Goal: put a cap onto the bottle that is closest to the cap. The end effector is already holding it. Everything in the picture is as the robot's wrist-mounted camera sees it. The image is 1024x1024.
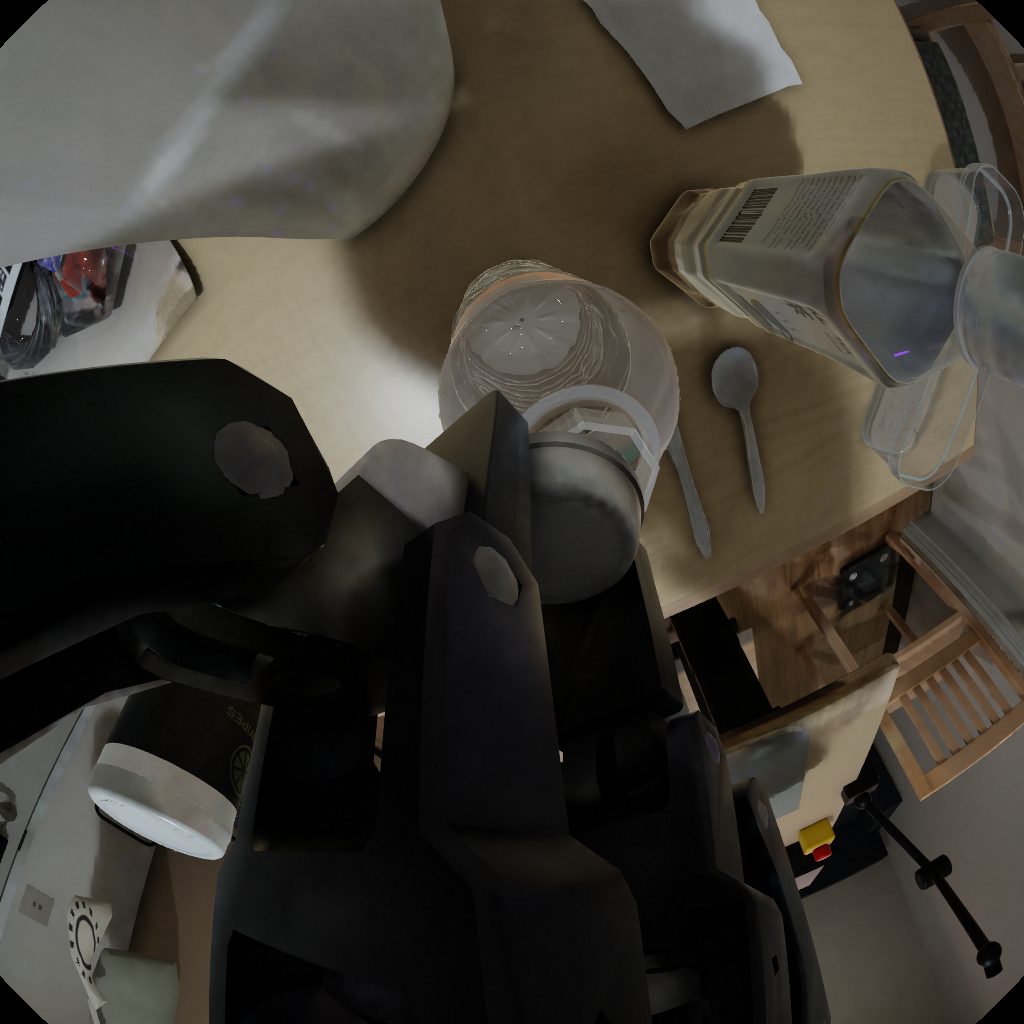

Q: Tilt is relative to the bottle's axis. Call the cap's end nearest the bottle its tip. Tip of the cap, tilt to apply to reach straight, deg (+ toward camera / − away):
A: -5°
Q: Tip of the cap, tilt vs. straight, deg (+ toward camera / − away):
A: 5°
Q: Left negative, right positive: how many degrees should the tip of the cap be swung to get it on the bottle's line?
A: -10°
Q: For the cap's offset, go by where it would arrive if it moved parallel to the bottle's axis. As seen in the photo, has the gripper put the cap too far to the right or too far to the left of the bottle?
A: It has put it too far to the left.
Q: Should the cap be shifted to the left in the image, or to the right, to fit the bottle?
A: It should be shifted to the right.
